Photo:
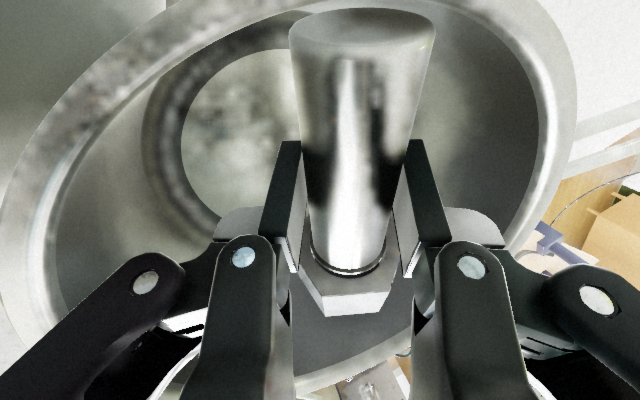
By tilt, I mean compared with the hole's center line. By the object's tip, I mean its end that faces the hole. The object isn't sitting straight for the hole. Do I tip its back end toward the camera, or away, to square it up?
Toward
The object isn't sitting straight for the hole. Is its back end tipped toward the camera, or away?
Away
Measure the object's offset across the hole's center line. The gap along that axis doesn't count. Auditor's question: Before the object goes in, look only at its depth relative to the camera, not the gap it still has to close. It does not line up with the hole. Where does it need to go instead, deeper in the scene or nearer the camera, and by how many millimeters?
Deeper in the scene, 2 mm
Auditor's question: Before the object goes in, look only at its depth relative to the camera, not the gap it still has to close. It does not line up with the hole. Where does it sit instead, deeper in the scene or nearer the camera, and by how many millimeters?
Nearer the camera, 2 mm
